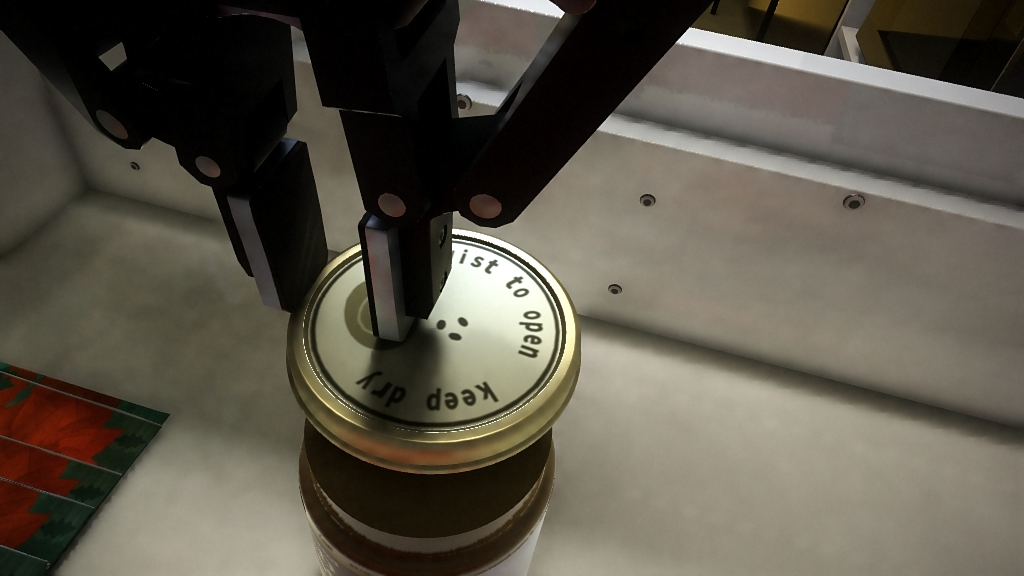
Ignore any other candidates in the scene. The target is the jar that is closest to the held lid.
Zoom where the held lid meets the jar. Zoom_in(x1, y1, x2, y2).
zoom_in(160, 46, 690, 576)
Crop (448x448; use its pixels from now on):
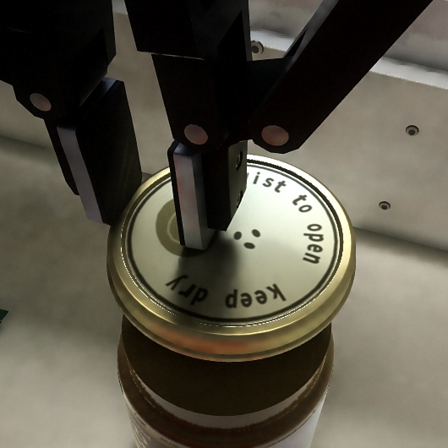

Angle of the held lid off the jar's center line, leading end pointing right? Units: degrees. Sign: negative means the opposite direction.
1

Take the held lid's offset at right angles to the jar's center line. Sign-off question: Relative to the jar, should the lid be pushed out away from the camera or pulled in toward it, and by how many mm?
In toward the camera, 7.6 mm

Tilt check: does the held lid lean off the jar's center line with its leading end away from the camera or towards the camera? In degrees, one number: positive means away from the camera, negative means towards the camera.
0
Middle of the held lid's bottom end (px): [234, 250]
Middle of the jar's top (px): [229, 314]
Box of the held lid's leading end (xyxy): [107, 169, 354, 362]
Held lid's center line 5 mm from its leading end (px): [234, 240]
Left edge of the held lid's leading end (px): [109, 248]
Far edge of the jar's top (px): [232, 235]
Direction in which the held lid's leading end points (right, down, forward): [-0.10, 0.69, 0.71]
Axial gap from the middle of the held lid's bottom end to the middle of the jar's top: 22.8 mm
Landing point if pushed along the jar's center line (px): [233, 294]
